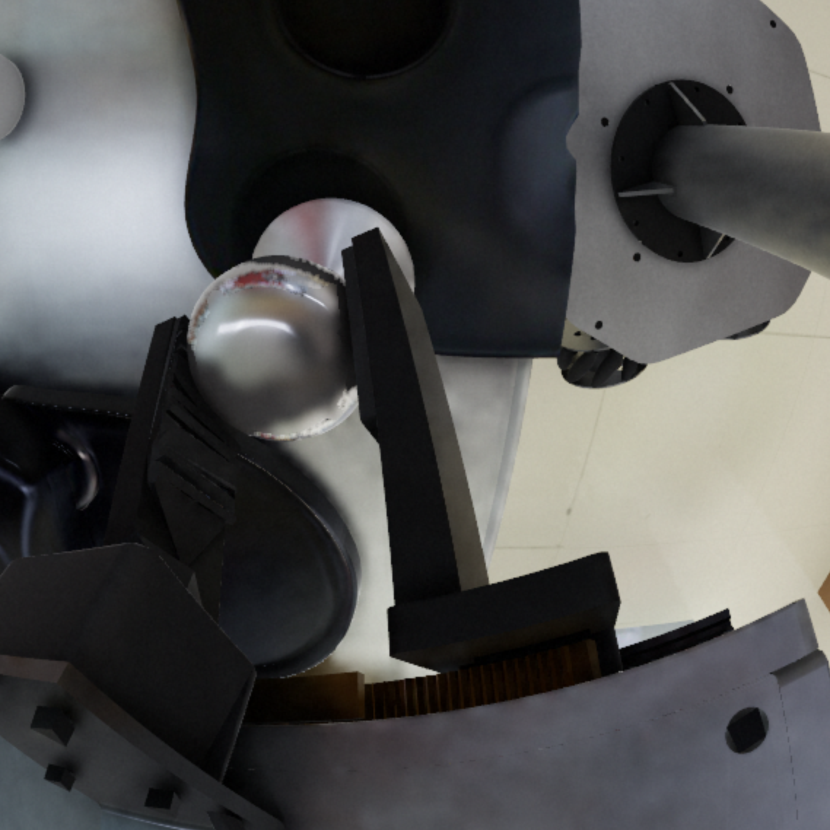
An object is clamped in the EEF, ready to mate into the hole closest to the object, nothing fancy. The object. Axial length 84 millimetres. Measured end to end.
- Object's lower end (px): (332, 280)
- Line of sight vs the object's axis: 16°
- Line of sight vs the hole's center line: 13°

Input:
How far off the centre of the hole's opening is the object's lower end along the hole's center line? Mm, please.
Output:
Can't tell exactly from nearly end-on: probably 0 to 19 mm. A side view would settle it.
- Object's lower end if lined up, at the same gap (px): (315, 242)
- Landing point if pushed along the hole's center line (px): (335, 271)

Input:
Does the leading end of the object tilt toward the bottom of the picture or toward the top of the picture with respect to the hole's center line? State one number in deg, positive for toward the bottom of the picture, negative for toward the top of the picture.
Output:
+2

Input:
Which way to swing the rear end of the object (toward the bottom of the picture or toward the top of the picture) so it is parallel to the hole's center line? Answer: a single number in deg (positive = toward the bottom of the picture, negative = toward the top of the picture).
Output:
+2

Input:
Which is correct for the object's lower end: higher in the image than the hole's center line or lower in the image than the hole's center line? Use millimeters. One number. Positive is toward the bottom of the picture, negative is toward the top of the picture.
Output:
+13.2

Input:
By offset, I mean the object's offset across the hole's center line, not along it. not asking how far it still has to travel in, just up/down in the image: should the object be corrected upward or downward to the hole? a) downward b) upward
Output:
b

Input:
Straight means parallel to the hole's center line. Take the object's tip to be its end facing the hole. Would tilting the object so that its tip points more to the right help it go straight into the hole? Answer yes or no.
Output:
no

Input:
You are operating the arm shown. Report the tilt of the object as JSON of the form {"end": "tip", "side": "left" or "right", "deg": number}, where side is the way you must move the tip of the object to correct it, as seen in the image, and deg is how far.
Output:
{"end": "tip", "side": "left", "deg": 4}
